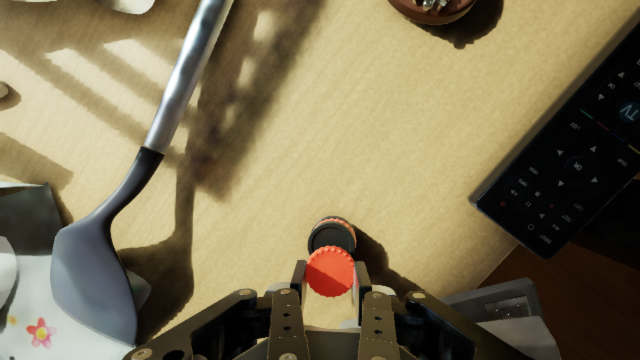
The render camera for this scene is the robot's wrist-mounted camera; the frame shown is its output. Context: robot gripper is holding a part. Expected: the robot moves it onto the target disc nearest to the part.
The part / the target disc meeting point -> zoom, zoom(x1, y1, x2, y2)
zoom(270, 180, 420, 330)
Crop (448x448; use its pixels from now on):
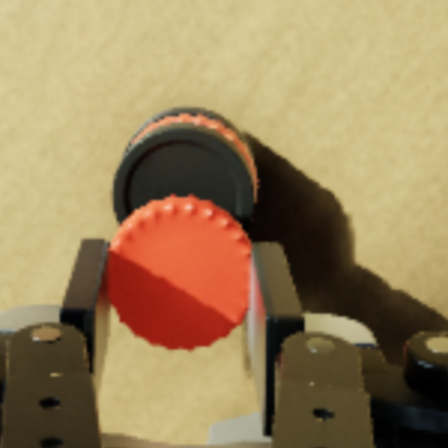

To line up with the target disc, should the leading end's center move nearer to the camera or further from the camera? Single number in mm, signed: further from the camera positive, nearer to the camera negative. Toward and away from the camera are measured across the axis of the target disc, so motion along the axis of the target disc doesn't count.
-12.4

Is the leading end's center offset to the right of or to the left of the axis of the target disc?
right

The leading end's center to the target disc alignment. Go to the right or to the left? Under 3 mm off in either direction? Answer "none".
left

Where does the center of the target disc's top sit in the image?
[182, 199]

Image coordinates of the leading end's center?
[181, 266]

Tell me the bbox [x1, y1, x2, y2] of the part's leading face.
[107, 194, 254, 337]

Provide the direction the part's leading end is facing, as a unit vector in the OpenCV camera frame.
[0.03, -0.09, 1.00]

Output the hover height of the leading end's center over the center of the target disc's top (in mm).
5.7

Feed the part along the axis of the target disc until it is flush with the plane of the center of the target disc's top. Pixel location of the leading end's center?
[183, 256]
